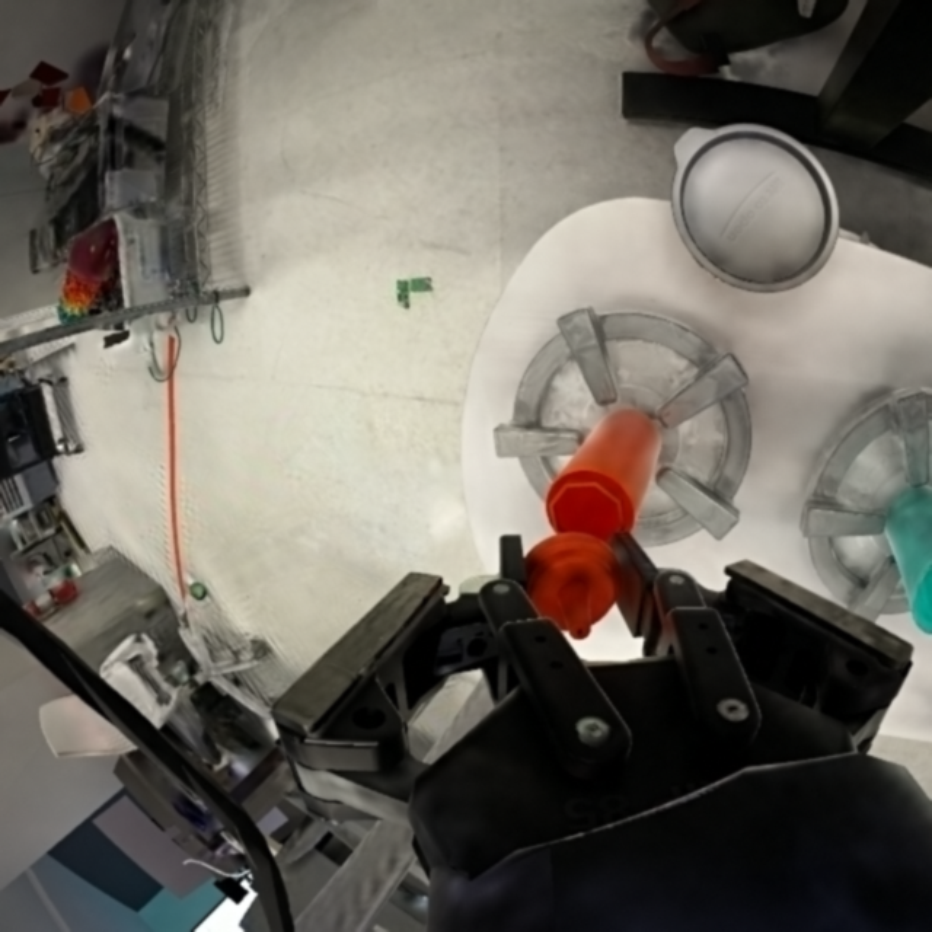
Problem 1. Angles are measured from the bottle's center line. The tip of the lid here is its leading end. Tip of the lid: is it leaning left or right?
Left.
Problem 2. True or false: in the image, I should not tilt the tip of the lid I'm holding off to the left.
True
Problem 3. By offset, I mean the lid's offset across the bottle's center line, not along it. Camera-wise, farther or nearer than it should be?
Farther
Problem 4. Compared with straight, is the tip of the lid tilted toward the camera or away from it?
The tip is tilted 16.9° away from the camera.
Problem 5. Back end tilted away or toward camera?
toward
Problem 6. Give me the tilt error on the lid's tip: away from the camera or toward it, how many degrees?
Away from the camera, 16.9°
